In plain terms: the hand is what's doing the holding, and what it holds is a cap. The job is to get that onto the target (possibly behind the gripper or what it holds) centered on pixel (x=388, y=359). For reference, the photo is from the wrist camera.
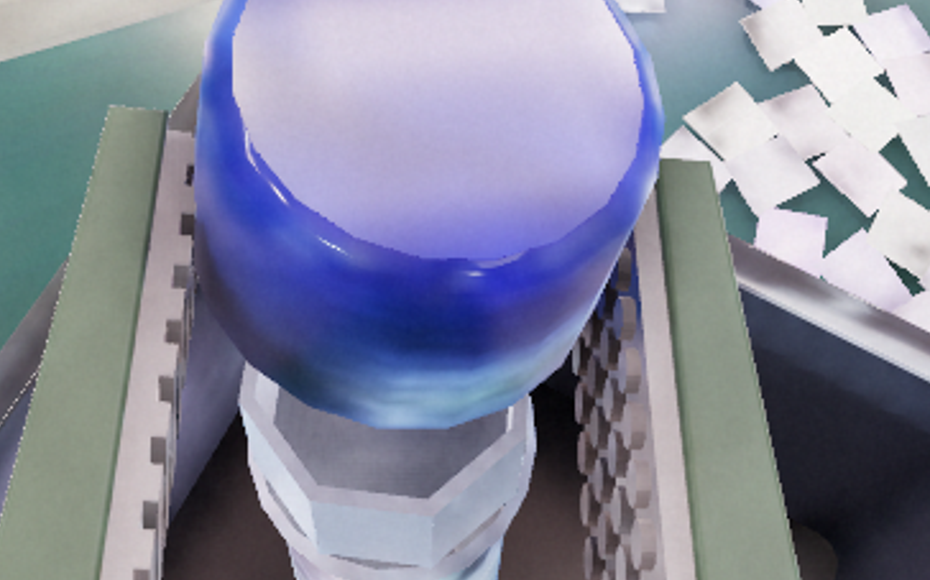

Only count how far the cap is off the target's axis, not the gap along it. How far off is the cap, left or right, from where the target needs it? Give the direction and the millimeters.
1.1 mm right
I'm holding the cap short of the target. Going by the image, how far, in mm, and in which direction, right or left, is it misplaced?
1.1 mm, right
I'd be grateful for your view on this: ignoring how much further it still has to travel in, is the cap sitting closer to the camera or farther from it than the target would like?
farther
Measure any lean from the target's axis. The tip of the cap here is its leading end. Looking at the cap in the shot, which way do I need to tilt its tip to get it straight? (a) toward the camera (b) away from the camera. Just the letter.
b
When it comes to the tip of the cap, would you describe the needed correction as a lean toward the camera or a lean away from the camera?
Away
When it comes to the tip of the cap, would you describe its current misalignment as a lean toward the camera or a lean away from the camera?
Toward
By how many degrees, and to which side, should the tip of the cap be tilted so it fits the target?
9° to the right
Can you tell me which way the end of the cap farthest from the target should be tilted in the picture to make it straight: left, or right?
Left
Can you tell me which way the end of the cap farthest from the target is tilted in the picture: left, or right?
Right
